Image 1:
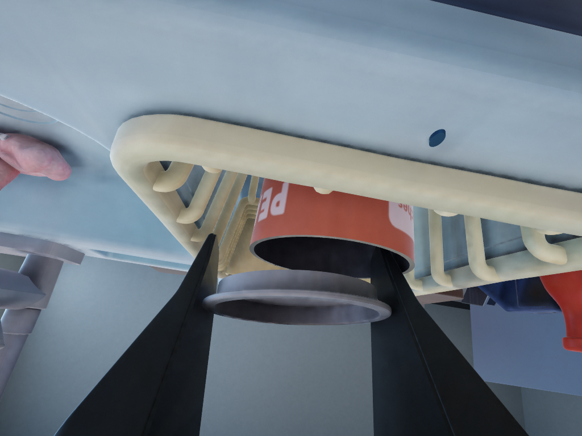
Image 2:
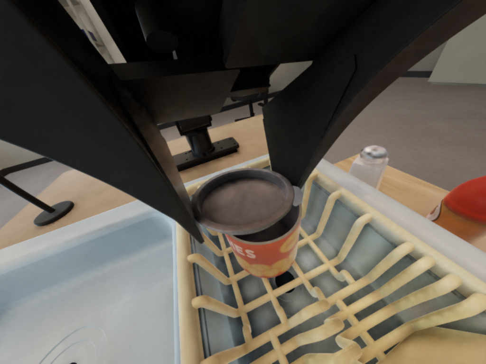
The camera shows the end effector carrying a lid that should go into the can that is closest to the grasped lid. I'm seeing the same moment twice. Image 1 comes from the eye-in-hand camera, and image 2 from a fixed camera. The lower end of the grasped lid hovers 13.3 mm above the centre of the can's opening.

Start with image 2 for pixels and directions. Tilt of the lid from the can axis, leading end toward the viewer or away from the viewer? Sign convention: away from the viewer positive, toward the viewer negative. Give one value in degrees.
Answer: -7
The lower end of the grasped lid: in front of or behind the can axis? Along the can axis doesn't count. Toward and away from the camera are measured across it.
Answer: In front
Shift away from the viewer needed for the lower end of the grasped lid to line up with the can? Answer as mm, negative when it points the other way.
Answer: 3.9
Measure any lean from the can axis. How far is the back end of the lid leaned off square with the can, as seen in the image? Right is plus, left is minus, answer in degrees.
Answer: 3°
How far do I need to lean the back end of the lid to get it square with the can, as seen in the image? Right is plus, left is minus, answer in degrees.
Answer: -3°
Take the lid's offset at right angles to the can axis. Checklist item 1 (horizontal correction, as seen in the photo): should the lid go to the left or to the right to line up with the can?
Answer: Right
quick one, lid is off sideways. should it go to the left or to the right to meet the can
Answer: to the right
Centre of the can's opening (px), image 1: (328, 260)
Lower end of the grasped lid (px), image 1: (296, 291)
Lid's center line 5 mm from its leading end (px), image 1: (296, 304)
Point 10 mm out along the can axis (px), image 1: (326, 286)
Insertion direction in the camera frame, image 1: [0.14, -0.93, 0.35]
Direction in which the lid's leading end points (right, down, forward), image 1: [0.04, -0.90, 0.44]
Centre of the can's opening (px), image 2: (258, 206)
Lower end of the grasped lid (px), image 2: (243, 200)
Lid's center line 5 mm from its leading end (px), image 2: (242, 194)
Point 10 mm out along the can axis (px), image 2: (256, 197)
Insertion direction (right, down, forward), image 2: [0.17, 0.76, 0.63]
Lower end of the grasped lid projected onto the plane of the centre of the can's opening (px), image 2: (246, 213)
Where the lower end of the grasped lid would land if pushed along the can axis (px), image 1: (301, 256)
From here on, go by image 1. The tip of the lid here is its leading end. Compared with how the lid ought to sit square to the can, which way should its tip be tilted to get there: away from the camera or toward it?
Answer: Toward it
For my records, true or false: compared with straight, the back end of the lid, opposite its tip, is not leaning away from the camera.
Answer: True
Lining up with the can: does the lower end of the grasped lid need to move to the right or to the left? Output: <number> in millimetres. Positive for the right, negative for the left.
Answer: 10.7
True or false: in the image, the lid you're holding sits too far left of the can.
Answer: True
